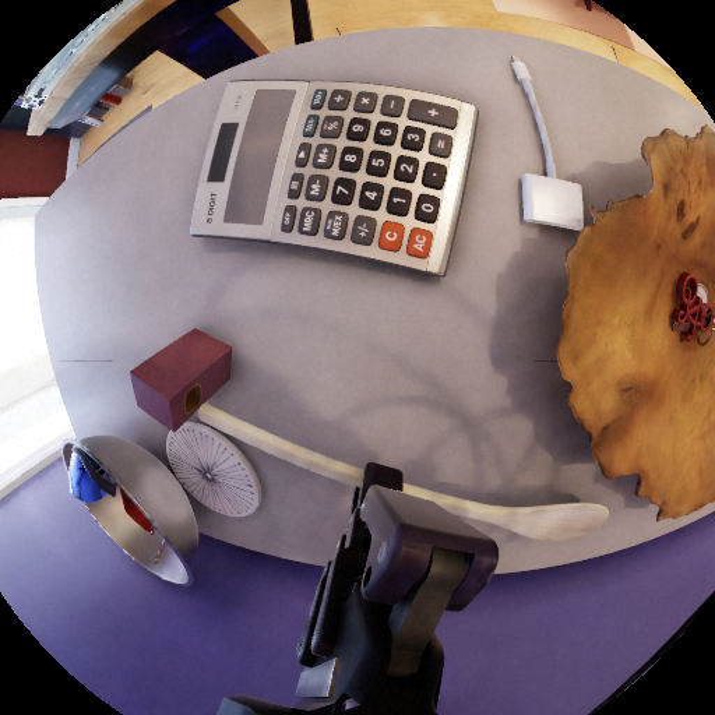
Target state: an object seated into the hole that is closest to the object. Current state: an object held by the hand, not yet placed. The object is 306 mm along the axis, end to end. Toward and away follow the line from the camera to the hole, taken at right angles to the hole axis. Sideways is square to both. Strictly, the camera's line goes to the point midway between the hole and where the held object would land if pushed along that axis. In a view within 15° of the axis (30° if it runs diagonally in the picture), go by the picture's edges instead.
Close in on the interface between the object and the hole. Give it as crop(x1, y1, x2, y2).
crop(130, 330, 270, 470)
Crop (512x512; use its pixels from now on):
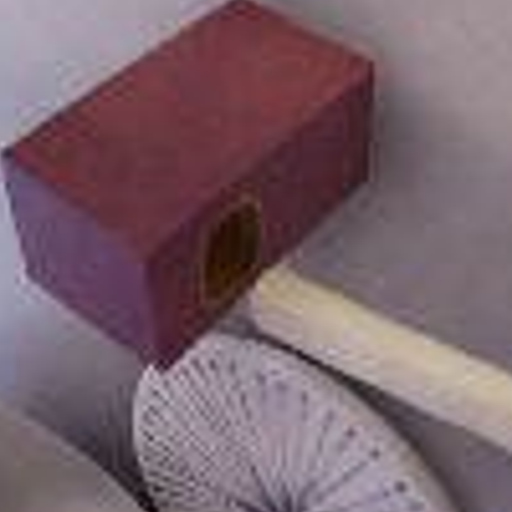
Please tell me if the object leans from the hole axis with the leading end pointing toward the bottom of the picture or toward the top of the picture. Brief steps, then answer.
Leading end at (263, 295)
30 mm back along its center line: (420, 366)
If it were straight, that would be at (412, 381)
The difference has a component of 16.4 px toward the top of the picture
At about 6.21 px/mm, that's 16.4 / 6.21 = 2.6 mm
Its rear end leans asin(2.6 / 30) = 5° that way, so its leading end points toward the bottom of the picture
So: Down
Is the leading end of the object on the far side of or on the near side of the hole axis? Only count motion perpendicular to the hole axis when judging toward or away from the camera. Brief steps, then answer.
Leading end at (263, 295), hole at (231, 252)
Gap along the axis ≈ 6.6 mm
Pushed straight in, it lands at (232, 277)
Its miss has a component of 12.9 px to the far side
Scale that way ≈ 2.81 px/mm
Offset = 12.9 / 2.81 = 4.6 mm
So: Far side
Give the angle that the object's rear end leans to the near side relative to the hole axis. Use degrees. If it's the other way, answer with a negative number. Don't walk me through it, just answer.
-1
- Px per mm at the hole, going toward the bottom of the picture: 6.0
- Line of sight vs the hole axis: 62°
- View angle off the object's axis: 65°
